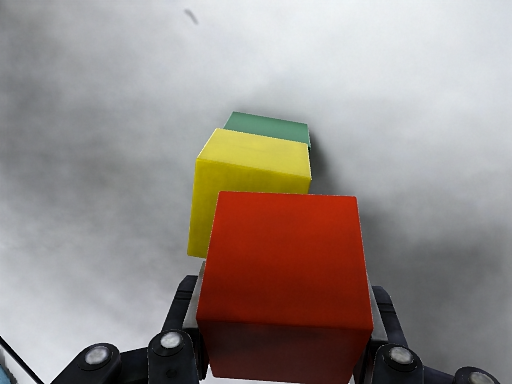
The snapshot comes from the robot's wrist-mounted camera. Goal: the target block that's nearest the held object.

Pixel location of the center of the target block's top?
(245, 219)
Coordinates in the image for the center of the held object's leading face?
(284, 233)
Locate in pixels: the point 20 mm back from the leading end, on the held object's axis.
(283, 277)
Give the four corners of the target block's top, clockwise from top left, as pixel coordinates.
(195, 157), (312, 178), (290, 274), (185, 256)
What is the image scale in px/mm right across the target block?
2.3
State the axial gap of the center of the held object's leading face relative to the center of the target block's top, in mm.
15
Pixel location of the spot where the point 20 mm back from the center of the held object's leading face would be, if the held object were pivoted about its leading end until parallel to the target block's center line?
(283, 262)
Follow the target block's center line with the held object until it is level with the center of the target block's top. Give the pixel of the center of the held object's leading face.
(285, 216)
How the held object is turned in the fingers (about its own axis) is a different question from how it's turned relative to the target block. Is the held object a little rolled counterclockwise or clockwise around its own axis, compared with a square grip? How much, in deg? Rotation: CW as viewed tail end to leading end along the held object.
1 degree counterclockwise
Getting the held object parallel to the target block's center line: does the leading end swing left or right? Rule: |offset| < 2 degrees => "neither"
right
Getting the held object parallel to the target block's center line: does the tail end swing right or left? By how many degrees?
3 degrees left
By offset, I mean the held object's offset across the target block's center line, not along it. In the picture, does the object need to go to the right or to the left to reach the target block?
It needs to go to the left.
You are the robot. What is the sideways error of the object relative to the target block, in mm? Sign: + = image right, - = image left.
+17 mm
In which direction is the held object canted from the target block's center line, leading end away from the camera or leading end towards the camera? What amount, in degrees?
23 degrees towards
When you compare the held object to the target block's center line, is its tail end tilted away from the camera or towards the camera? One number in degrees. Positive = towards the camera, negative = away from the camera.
-23
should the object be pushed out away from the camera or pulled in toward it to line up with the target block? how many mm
pushed out away from the camera, 4 mm
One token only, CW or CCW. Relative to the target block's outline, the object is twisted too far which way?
CCW
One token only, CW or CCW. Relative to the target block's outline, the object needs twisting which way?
CW
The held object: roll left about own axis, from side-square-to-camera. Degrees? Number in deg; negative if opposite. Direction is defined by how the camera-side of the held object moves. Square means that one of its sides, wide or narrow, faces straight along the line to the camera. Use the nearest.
-1
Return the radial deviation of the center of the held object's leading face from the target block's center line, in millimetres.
18
